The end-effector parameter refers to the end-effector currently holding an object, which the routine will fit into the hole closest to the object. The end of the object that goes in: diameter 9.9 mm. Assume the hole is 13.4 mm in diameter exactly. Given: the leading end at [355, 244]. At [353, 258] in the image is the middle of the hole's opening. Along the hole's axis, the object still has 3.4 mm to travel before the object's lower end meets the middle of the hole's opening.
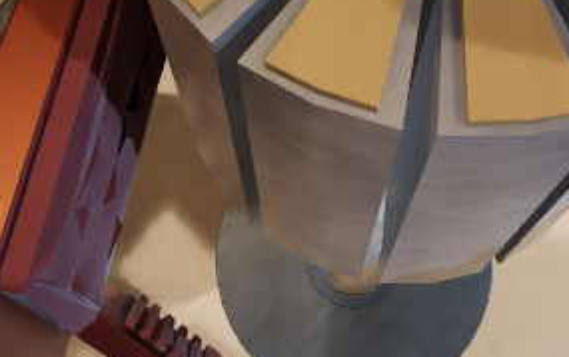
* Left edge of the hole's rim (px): [318, 258]
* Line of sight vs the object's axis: 13.9 degrees
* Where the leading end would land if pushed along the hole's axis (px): [355, 243]
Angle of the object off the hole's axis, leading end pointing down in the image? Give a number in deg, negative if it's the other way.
18.4
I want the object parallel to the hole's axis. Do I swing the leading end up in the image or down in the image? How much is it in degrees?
Up, 18.4 degrees
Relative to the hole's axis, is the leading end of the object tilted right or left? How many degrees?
Left, 3.2 degrees
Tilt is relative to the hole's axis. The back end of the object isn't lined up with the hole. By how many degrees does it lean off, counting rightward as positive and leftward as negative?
+3.2°
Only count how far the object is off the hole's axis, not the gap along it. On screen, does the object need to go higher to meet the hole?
No
